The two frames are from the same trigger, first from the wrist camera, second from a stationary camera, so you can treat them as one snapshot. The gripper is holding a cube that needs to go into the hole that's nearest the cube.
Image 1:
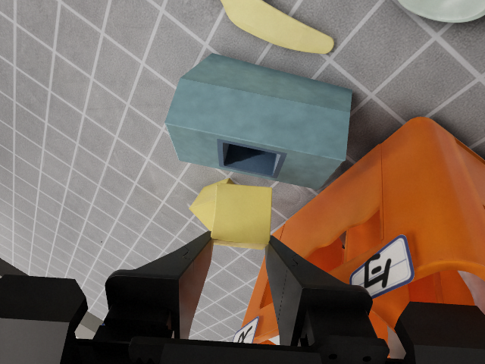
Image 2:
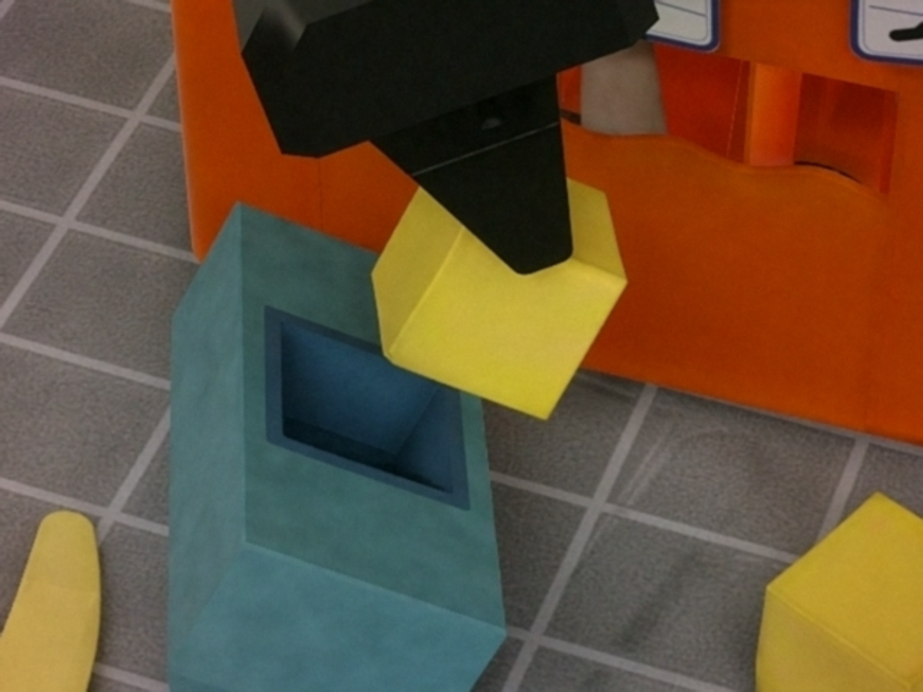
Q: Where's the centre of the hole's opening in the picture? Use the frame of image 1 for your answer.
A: (249, 160)
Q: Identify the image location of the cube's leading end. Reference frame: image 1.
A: (242, 193)
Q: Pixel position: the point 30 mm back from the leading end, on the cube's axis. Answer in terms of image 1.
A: (239, 238)
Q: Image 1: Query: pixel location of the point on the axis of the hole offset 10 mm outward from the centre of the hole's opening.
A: (246, 174)
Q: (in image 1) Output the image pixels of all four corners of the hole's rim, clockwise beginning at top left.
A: (222, 142), (281, 154), (272, 176), (223, 165)
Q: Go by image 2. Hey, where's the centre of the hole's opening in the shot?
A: (365, 406)
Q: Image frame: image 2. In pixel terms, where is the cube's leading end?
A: (456, 347)
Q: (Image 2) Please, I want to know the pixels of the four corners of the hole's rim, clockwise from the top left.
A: (279, 319), (443, 379), (454, 496), (282, 436)
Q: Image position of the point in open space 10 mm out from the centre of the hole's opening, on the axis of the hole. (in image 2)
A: (388, 369)
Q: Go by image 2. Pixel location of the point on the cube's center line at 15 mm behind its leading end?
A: (491, 283)
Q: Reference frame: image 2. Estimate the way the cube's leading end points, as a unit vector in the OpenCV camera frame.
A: [-0.44, 0.81, 0.40]
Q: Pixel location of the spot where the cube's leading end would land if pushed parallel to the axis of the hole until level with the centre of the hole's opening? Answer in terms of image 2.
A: (409, 423)
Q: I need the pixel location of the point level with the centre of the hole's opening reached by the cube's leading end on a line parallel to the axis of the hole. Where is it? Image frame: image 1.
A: (248, 166)
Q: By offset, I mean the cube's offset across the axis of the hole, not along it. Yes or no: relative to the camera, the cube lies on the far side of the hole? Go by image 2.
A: Yes
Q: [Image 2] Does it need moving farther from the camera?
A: No.
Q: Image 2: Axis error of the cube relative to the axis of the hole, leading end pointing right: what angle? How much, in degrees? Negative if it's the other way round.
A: 3
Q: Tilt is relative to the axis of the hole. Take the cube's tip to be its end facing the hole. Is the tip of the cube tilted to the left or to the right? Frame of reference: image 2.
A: The tip is tilted to the right.
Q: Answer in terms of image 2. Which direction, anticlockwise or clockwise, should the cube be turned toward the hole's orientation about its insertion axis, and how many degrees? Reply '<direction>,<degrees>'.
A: anticlockwise,2
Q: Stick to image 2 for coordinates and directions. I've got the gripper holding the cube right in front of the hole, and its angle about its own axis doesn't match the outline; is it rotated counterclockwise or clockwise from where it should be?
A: It's rotated 2° clockwise from where it should be.
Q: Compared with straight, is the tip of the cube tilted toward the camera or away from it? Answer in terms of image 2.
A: The tip is tilted 8° toward the camera.
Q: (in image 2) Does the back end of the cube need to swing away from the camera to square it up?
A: No
